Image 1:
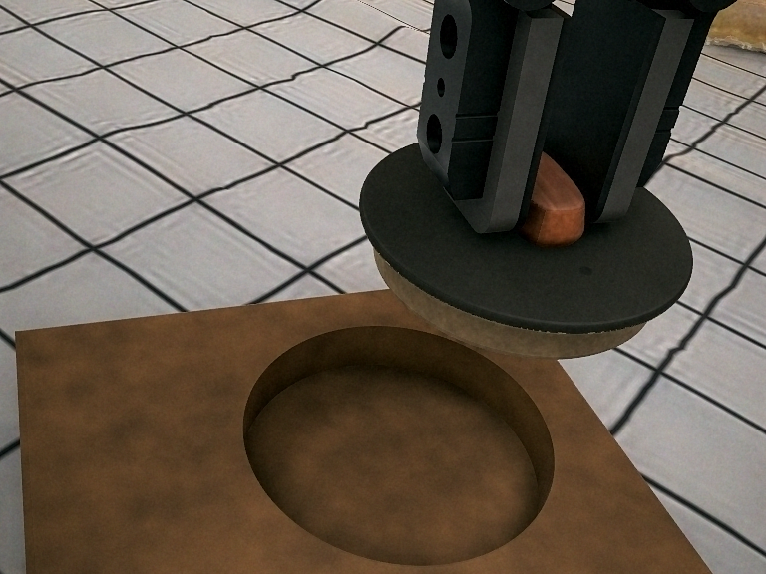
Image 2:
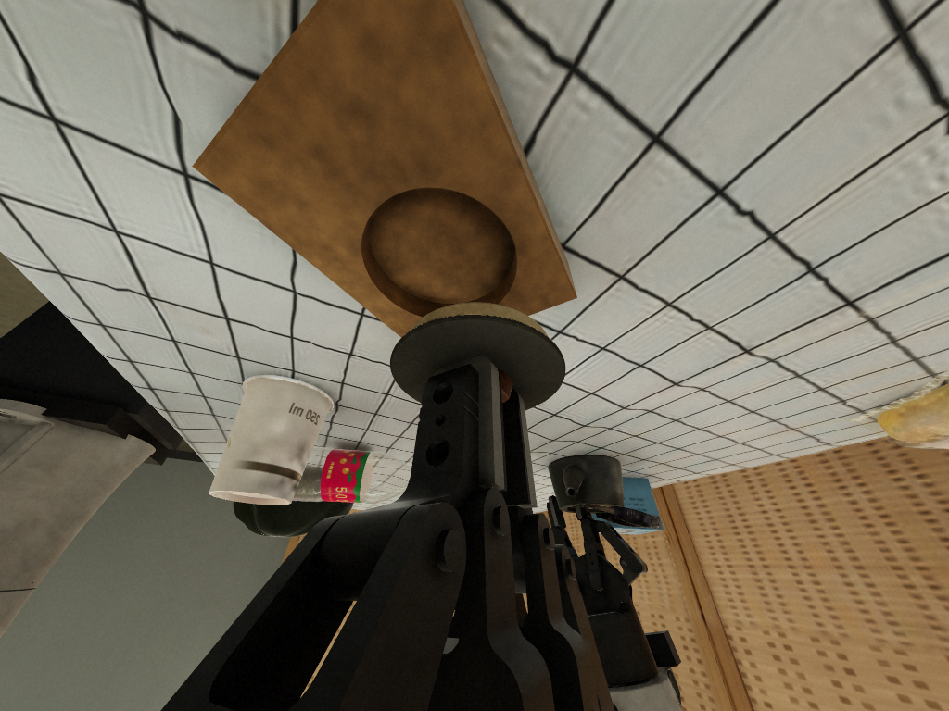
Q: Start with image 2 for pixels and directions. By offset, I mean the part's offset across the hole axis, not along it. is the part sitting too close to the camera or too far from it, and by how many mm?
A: too far from the camera, 11 mm

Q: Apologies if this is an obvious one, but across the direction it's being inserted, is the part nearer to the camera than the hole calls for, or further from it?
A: further

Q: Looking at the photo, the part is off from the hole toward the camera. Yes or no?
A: No

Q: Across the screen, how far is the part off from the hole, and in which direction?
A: 18 mm to the right

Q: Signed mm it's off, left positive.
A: -18 mm
